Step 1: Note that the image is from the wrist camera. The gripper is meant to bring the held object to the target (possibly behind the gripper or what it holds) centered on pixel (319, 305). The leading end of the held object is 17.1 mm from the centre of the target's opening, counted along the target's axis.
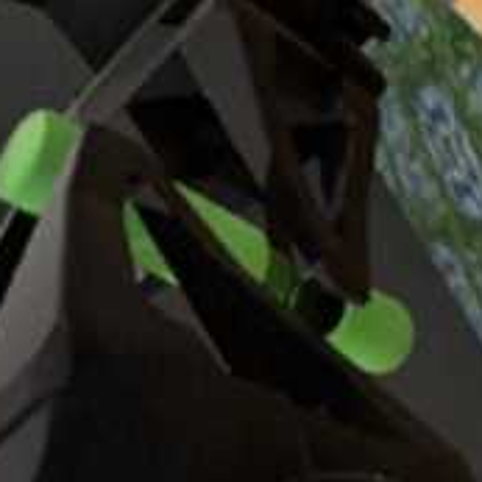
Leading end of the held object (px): (269, 283)
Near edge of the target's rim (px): (343, 317)
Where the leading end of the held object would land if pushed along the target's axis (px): (317, 306)
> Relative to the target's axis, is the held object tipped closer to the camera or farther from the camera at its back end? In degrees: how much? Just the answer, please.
Farther, 2 deg
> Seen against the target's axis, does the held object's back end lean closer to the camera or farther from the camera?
Farther
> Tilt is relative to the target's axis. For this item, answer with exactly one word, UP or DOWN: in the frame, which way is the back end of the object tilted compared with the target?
UP
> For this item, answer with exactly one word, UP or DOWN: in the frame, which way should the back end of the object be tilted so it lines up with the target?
DOWN
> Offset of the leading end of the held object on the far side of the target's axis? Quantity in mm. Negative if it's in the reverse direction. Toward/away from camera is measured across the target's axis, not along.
0.2
